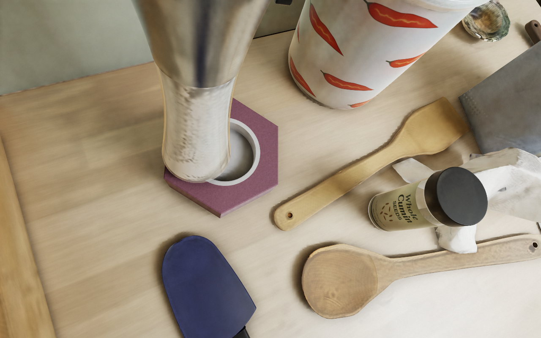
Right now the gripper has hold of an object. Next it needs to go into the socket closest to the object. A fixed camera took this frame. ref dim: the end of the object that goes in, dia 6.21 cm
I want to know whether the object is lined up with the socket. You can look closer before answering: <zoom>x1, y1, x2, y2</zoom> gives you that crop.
<zoom>70, 0, 360, 290</zoom>
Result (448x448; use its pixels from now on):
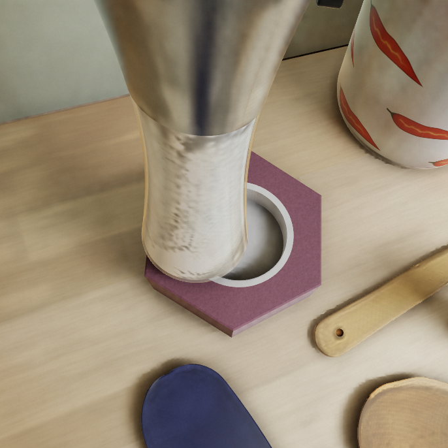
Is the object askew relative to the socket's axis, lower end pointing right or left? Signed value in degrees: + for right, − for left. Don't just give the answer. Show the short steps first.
Lower end at (196,234)
50 mm back along its center line: (197,193)
If it were straight, that would be at (191,201)
The difference has a component of 5.7 px right
At about 2.09 px/mm, that's 5.7 / 2.09 = 2.7 mm
Its tail end leans asin(2.7 / 50) = 3° that way, so its lower end points left
Answer: -3
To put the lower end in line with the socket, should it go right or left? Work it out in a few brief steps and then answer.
Lower end at (196,234), socket at (238,232)
Gap along the axis ≈ 10.3 mm
Pushed straight in, it lands at (197,239)
Its miss has a component of 41.6 px left
Scale that way ≈ 1.62 px/mm
Offset = 41.6 / 1.62 = 25.7 mm
Answer: Right
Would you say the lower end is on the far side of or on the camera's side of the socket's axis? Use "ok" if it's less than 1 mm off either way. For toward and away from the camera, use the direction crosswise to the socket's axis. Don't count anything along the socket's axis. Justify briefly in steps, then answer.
Lower end at (196,234), socket at (238,232)
Gap along the axis ≈ 10.3 mm
Pushed straight in, it lands at (197,239)
Its miss has a component of 7.4 px towards the camera
Scale that way ≈ 1.5 px/mm
Offset = 7.4 / 1.5 = 4.9 mm
Answer: Camera's side
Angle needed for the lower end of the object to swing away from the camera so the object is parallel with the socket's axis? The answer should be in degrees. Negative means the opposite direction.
+6
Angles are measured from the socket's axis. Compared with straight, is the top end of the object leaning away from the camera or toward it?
Away
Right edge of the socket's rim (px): (287,232)
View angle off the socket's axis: 19°
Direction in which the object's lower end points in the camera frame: [-0.24, 0.36, 0.90]
